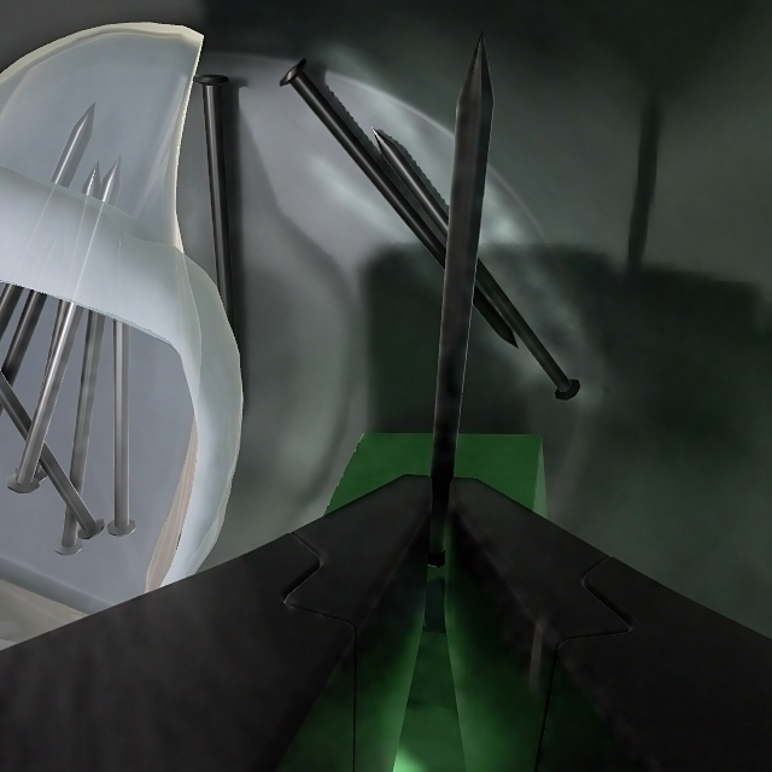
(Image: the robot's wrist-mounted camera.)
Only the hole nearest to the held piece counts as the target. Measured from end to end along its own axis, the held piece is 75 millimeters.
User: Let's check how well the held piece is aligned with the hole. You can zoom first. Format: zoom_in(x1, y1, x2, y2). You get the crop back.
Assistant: zoom_in(270, 340, 630, 700)
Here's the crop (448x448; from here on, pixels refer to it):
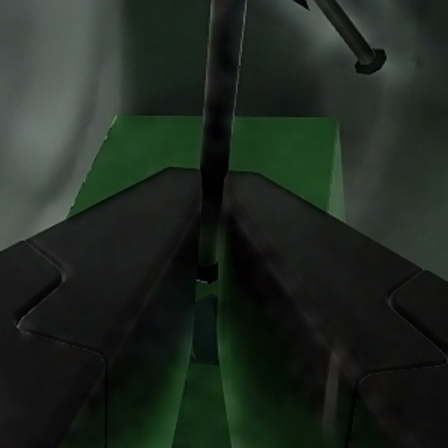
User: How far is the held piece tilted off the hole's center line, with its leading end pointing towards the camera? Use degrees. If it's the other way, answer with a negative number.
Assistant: -13
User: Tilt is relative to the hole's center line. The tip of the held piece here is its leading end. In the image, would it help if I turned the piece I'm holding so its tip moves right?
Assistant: Yes
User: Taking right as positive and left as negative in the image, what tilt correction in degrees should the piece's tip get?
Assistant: 9°
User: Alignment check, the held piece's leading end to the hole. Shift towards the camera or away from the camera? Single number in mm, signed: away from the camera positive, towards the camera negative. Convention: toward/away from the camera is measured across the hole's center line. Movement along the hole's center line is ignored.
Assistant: 0
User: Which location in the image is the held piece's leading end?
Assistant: [205, 263]
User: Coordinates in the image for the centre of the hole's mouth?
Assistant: [219, 328]
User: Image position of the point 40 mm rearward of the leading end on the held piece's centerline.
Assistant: [227, 24]
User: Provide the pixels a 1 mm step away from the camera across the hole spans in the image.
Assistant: 5.9
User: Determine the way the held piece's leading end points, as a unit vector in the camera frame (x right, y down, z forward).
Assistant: [0.00, 0.73, 0.68]
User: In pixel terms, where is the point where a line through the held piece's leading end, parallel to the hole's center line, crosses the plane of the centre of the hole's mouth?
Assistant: [217, 328]
